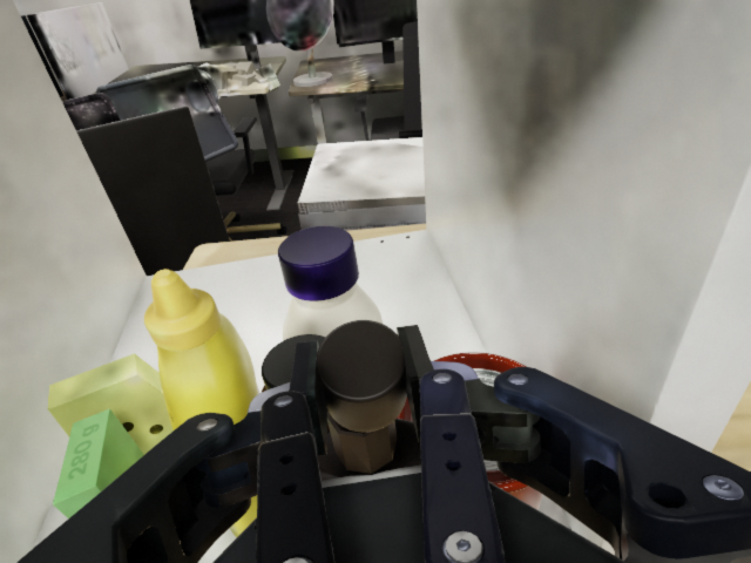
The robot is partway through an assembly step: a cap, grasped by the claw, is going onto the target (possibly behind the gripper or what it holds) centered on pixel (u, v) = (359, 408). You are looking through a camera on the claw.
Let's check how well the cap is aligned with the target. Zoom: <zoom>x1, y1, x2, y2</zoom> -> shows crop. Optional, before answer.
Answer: <zoom>240, 280, 440, 480</zoom>
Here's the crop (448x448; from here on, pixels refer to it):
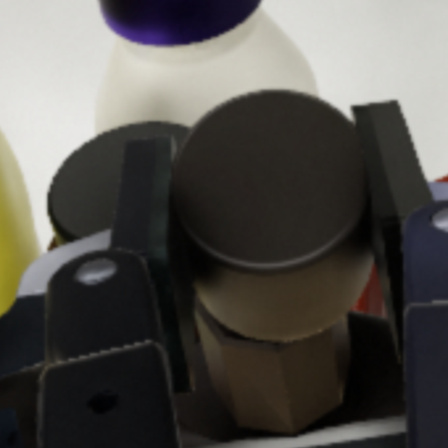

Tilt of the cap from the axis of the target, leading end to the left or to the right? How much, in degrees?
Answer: Left, 0.3°

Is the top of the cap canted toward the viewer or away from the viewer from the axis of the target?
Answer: Toward
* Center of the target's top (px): (267, 288)
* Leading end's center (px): (281, 249)
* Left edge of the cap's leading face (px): (188, 267)
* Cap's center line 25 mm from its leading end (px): (270, 175)
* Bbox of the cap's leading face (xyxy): [189, 166, 374, 342]
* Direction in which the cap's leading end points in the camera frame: [0.05, 0.61, 0.79]

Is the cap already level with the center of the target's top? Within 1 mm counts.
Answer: No
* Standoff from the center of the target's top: 9 mm
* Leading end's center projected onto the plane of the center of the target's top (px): (287, 285)
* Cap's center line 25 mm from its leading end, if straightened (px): (262, 137)
